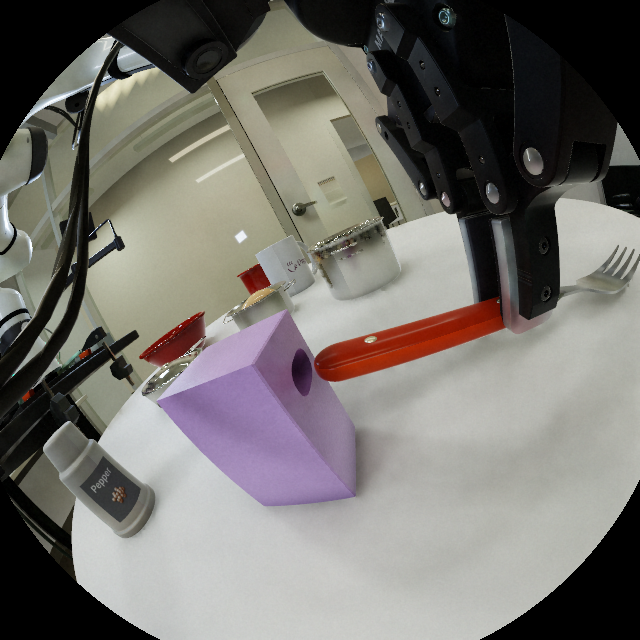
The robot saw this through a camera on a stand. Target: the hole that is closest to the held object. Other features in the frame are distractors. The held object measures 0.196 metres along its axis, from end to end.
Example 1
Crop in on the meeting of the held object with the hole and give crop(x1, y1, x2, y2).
crop(230, 210, 460, 440)
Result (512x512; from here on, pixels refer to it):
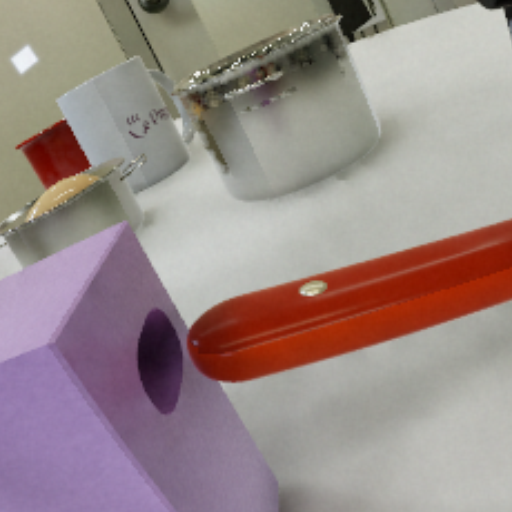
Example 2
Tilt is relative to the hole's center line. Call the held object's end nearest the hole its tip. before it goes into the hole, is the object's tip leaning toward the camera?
yes
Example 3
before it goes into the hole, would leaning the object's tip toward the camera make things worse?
yes
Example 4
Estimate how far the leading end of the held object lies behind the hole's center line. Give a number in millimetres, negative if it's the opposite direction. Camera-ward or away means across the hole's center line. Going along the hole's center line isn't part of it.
5.1
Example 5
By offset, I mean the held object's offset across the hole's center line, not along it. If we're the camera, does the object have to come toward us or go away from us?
toward us
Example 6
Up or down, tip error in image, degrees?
Up 7°
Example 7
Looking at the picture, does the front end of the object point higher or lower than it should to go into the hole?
higher
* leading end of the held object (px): x=188, y=349
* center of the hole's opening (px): x=162, y=358
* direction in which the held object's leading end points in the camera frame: [-0.96, 0.25, 0.12]
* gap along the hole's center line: 2.4 mm
